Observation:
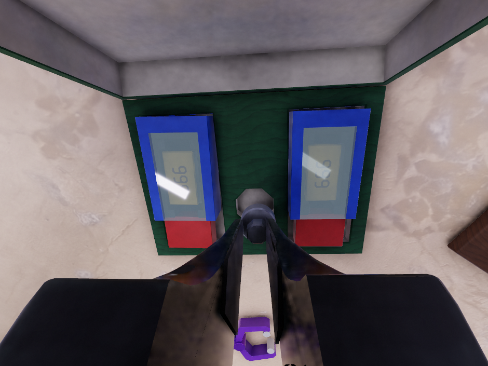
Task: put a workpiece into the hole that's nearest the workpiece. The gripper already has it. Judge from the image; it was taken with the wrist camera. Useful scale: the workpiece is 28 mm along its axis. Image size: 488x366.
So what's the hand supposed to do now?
Swing the workpiece's rear end 7° away from the camera, pivoting on its leading end. Move the workpiece 3.6 mm left and 8.1 mm towards the camera. Then guide it straight in.
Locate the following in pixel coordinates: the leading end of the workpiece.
(258, 219)
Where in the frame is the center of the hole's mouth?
(254, 206)
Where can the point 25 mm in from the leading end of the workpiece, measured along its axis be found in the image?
(257, 232)
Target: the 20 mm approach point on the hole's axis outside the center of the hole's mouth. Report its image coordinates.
(253, 218)
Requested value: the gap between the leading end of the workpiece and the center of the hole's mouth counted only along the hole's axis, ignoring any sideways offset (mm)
5.0 mm
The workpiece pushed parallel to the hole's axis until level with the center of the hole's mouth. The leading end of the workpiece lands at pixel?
(258, 216)
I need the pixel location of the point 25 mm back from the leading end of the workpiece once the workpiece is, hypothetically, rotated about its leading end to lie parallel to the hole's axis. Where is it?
(256, 236)
